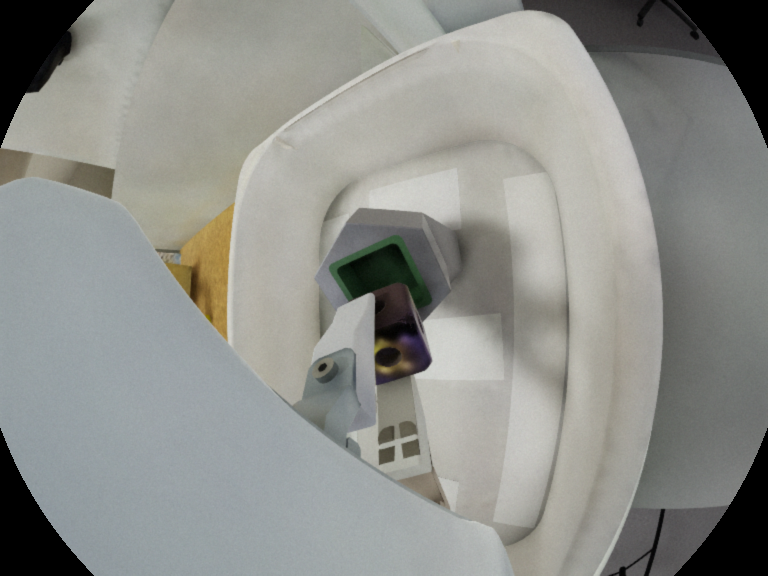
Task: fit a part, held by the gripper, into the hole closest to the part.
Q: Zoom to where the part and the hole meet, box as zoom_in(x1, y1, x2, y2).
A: zoom_in(290, 230, 470, 410)
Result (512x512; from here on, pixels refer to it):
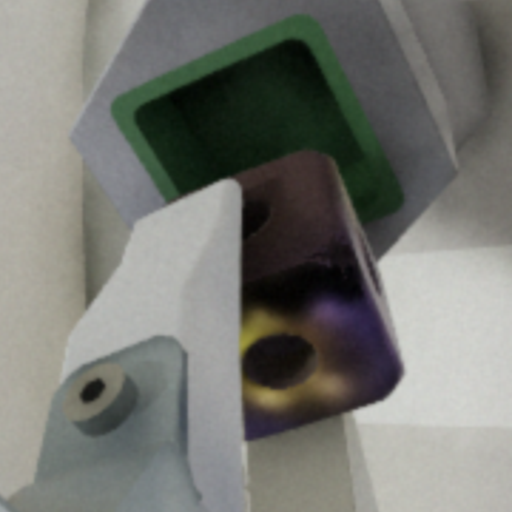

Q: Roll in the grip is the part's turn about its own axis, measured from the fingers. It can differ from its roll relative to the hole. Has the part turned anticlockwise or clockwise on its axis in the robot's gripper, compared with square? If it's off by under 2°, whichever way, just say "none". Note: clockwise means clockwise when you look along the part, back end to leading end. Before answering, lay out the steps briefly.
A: Across its leading end, its midline runs from (192, 268) to (353, 210)
Square in the fingers, that would run from (195, 273) to (350, 204)
So it's rolled about 5° clockwise
Answer: Clockwise

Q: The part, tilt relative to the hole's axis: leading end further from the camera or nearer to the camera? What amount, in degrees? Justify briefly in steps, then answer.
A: Leading end at (271, 240)
30 mm back along its center line: (279, 344)
If it were straight, that would be at (249, 344)
The difference has a component of 4.7 px nearer to the camera
At about 4.54 px/mm, that's 4.7 / 4.54 = 1.0 mm
Its back end leans asin(1.0 / 30) = 2° that way, so its leading end points further from the camera
Answer: 2° further

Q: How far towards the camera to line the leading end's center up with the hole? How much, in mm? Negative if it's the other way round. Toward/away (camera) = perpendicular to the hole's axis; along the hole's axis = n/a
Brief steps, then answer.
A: Leading end at (271, 240), hole at (257, 155)
Gap along the axis ≈ 10.0 mm
Pushed straight in, it lands at (277, 212)
Its miss has a component of 50.6 px further from the camera
Scale that way ≈ 4.31 px/mm
Offset = 50.6 / 4.31 = 11.7 mm
Answer: 11.7

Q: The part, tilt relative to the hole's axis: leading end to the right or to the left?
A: Left

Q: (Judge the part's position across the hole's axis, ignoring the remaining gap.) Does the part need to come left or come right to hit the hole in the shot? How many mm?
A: Left, 6.4 mm

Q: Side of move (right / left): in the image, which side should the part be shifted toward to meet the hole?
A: Left

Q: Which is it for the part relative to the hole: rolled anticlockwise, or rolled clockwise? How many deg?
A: 5° clockwise

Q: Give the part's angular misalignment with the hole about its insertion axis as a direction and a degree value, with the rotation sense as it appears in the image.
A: clockwise 5 deg

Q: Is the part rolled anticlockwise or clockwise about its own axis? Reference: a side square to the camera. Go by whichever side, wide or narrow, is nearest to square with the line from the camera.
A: Anticlockwise

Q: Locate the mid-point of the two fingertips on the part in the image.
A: (241, 283)

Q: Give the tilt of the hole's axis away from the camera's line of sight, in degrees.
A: 30

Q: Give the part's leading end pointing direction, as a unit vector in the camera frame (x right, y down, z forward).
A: [-0.04, -0.49, 0.87]
